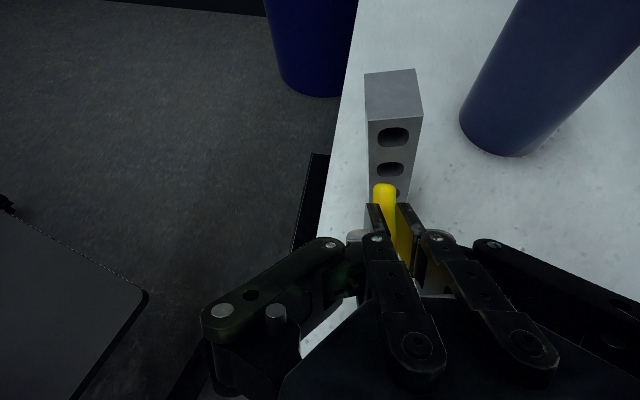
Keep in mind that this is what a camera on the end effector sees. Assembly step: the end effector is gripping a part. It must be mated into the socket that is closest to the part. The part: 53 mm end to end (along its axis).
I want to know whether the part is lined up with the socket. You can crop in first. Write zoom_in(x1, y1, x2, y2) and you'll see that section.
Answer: zoom_in(330, 140, 430, 240)
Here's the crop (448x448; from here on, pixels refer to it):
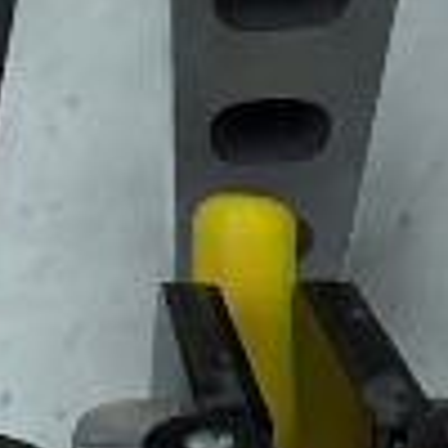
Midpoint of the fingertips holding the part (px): [247, 350]
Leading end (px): [244, 203]
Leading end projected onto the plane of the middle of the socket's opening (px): [240, 162]

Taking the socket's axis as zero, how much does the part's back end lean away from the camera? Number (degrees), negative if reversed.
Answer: 11.9

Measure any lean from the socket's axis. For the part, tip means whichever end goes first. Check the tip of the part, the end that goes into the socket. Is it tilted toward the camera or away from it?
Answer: Toward the camera
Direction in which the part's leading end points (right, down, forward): [0.06, -0.96, 0.27]

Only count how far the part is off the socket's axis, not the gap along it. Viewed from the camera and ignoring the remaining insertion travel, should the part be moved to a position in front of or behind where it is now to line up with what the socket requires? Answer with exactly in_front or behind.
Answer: in_front

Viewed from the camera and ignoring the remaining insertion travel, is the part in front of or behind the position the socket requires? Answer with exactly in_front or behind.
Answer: behind
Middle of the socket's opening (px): [269, 134]

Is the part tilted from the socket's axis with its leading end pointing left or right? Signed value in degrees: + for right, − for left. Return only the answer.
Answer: 5.7

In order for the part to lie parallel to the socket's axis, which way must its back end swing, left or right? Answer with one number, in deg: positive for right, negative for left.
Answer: 5.7
